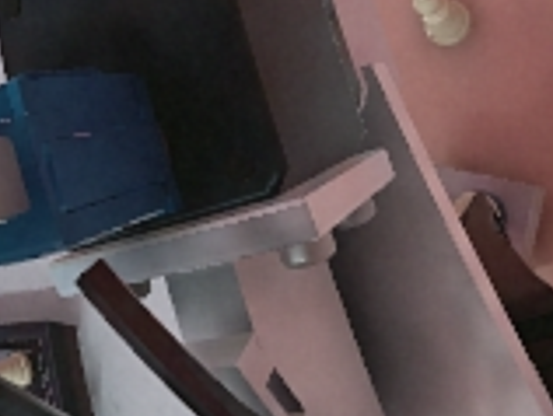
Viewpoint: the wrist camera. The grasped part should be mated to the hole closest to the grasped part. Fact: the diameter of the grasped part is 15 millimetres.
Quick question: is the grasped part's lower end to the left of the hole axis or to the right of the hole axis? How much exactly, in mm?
left, 1 mm

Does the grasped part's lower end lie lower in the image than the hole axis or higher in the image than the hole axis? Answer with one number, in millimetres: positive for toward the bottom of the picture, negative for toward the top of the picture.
0

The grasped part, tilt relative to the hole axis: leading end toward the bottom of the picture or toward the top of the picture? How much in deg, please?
Can't tell exactly from this view: probably between 23 degrees up and 49 degrees down. I'd look again from closer, or from another side.

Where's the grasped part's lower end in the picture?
(474,215)

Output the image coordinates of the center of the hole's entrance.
(480,216)

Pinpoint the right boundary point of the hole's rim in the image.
(506,216)

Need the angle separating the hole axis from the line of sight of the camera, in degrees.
14 degrees

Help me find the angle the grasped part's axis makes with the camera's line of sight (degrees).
15 degrees

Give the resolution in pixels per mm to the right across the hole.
3.1

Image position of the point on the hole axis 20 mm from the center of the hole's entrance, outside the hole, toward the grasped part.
(463,216)

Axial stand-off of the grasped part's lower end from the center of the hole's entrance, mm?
Can't tell exactly when looking along the axis: probably 0 to 14 mm. A side view would help.

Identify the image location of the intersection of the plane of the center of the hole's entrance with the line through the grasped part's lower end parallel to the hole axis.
(478,215)
